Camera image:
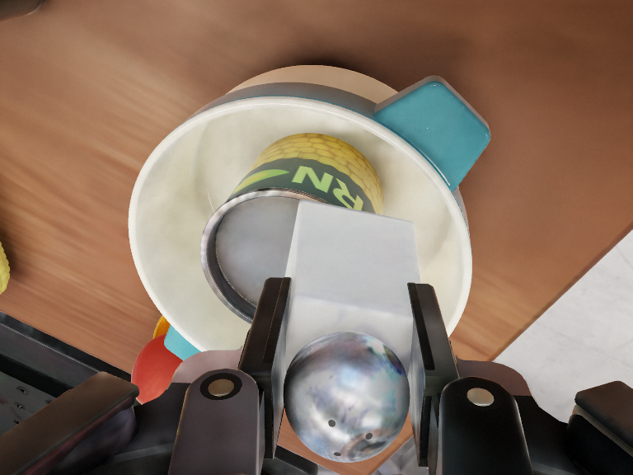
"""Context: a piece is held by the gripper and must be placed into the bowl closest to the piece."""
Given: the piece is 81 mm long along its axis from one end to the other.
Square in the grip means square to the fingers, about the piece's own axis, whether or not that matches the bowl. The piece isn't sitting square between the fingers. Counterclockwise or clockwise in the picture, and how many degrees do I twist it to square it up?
Counterclockwise, 10.7°
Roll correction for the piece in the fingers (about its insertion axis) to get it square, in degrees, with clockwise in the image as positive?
-10.7°
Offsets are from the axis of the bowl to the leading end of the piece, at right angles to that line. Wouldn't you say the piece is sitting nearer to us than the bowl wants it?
Yes
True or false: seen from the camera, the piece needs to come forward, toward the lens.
False
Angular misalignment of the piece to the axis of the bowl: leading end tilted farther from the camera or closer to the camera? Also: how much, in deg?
farther, 11.5 deg
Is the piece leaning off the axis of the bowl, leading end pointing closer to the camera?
no
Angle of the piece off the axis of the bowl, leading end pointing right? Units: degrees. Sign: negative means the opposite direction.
-4.9
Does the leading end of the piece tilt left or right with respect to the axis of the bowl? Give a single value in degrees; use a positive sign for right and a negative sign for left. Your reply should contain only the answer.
-4.9
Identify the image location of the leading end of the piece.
(346, 256)
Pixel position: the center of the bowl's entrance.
(291, 271)
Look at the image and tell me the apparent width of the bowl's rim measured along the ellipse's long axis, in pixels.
338 px
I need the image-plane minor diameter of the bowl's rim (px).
269 px
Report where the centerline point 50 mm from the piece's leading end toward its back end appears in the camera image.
(346, 344)
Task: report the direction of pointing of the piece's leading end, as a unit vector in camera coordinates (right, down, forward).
[0.05, -0.38, 0.92]
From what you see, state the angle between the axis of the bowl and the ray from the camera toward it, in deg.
38.3 deg
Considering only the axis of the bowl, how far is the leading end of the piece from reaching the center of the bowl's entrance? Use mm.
8.5 mm
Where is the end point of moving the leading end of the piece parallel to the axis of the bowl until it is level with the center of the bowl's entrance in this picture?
(349, 242)
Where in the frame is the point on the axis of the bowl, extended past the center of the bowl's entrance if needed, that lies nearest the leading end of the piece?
(285, 285)
